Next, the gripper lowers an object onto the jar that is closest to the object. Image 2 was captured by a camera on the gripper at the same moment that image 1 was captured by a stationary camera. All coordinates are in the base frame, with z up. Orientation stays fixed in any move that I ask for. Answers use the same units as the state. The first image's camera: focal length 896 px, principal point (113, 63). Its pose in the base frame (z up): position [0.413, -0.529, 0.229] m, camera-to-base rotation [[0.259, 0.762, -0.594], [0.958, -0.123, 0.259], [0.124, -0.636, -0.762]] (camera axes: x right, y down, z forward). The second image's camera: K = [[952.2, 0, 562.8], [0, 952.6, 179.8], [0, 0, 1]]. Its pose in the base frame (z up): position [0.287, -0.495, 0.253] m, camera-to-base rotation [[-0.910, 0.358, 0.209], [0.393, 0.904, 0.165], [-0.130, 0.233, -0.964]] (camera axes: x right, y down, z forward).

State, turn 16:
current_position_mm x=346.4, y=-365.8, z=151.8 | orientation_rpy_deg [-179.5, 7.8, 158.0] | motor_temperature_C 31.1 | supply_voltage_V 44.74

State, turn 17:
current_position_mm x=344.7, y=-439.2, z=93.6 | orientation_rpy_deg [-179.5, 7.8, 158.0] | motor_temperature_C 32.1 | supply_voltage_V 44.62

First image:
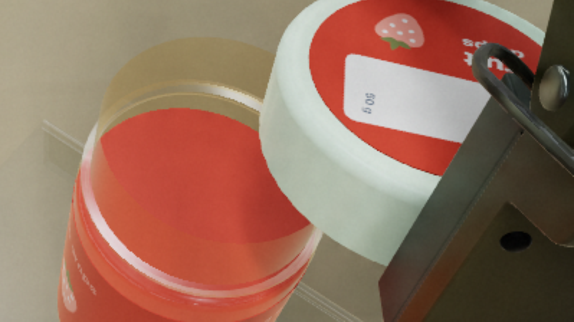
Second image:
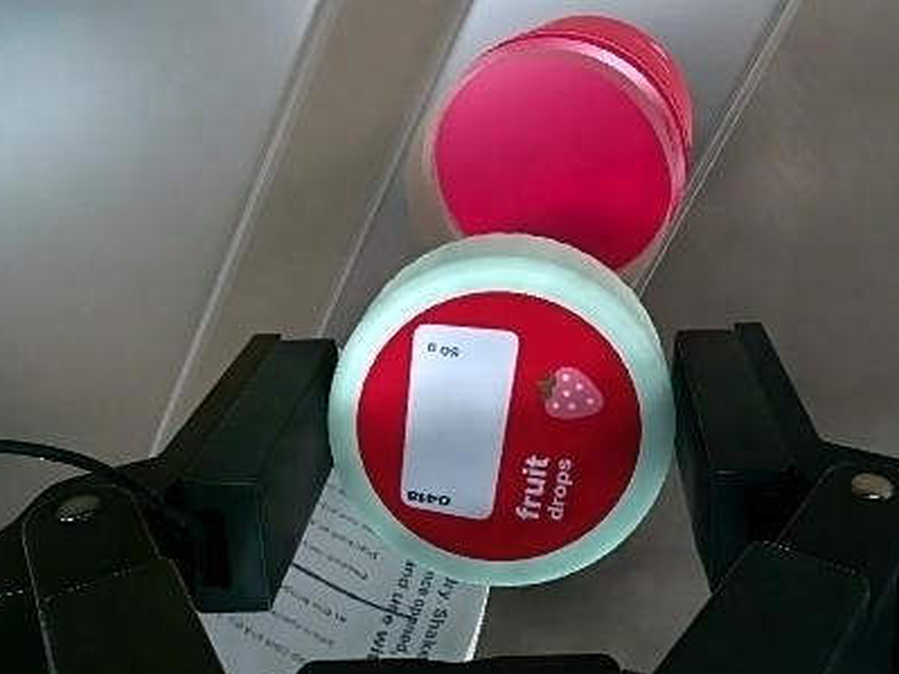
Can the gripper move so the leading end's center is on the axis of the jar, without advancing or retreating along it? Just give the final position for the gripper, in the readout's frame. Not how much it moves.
x=328.4, y=-467.7, z=93.6
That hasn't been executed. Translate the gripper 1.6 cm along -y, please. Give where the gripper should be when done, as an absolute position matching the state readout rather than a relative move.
x=344.7, y=-455.2, z=93.6
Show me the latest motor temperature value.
32.1 C
